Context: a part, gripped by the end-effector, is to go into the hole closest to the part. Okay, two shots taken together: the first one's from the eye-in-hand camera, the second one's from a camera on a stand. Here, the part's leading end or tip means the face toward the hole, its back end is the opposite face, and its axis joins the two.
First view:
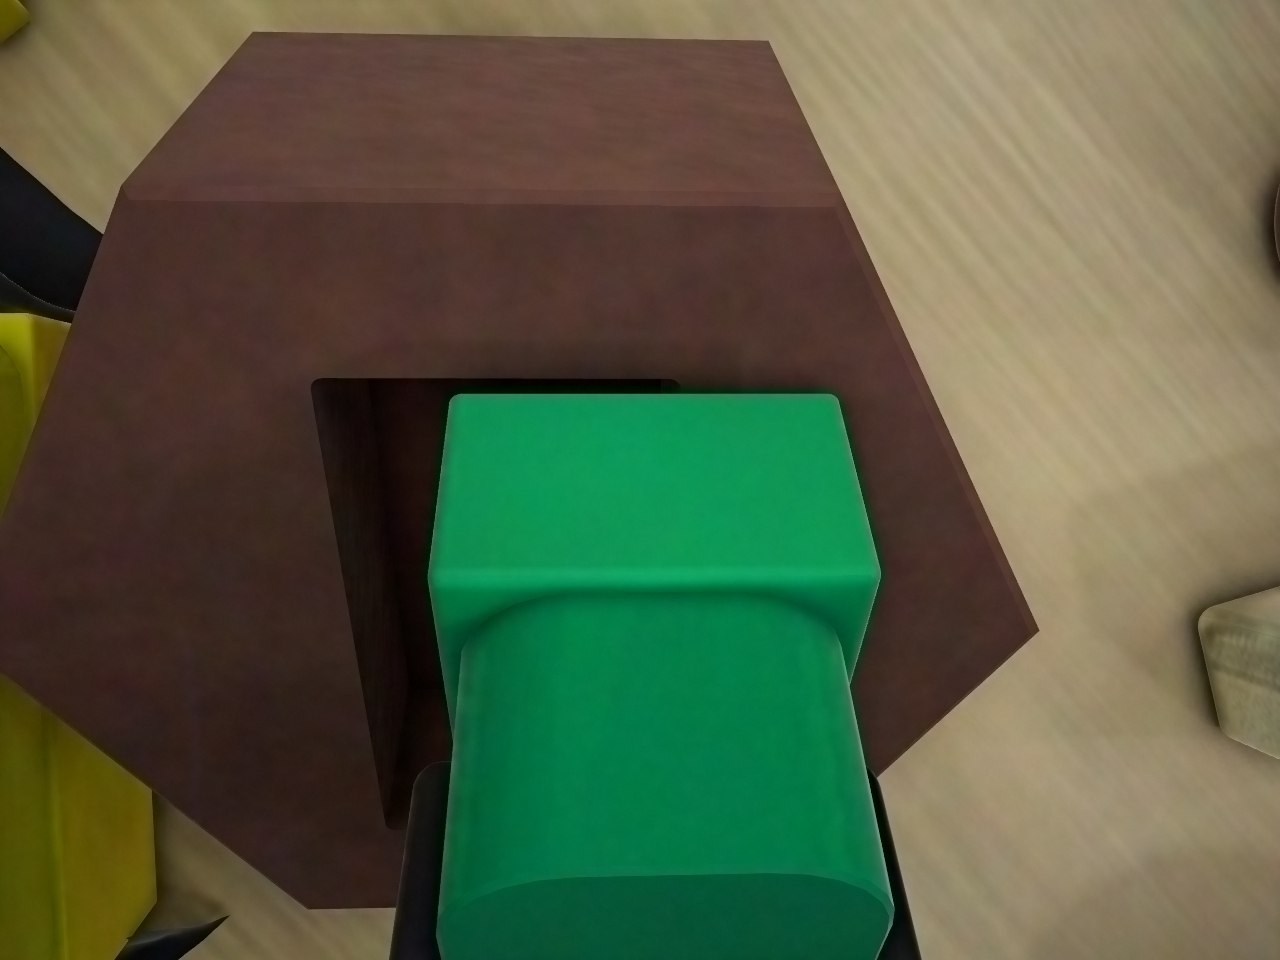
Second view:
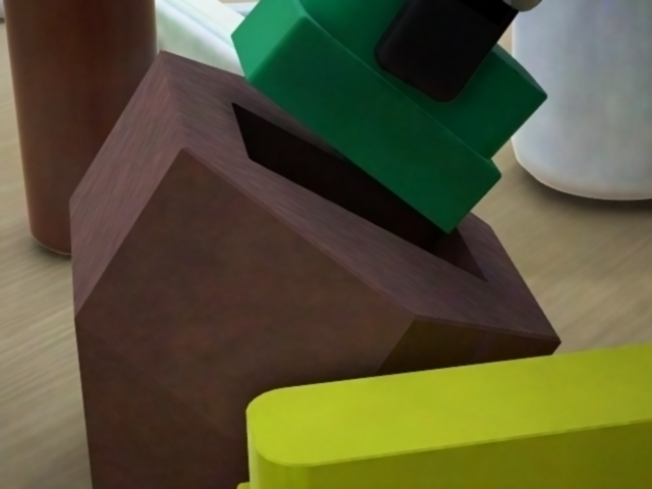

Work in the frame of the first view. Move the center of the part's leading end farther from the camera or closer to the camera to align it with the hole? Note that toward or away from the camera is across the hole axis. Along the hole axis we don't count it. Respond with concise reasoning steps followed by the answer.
The first view: leading end at [634, 635], hole at [511, 639]
The second view: leading end at [339, 134], hole at [358, 191]
Let g be the gap along the axis, d the offset away from the first view's camera, and s the offset to the right in the first view
s ≈ 12.6 mm
In the first view it looks -1.1 mm out along the axis: 0.7 g + 0.71 d - 0.05 s = -1.1
In the second view it looks -11.3 mm across the axis (right is positive): 0.92 d - 0.39 s = -11.3
Solving: g = 6.4 mm, d = -6.9 mm
=> farther
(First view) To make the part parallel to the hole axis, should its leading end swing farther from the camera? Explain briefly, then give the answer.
If it were straight, the part would be seen about 45° from end-on
It's seen about 53° from end-on
Its back end leans 53 - 45 = 8° farther from the camera, so its leading end points closer to the camera
=> yes
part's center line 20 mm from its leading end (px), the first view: [642, 821]
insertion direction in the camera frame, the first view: [-0.04, -0.60, 0.80]
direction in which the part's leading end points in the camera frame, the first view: [-0.04, -0.71, 0.71]
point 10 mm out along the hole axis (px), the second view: [382, 156]
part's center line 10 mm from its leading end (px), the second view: [367, 103]
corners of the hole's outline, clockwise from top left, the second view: [230, 101], [451, 219], [488, 283], [249, 159]
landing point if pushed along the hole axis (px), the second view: [325, 156]
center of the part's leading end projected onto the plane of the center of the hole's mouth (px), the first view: [632, 591]
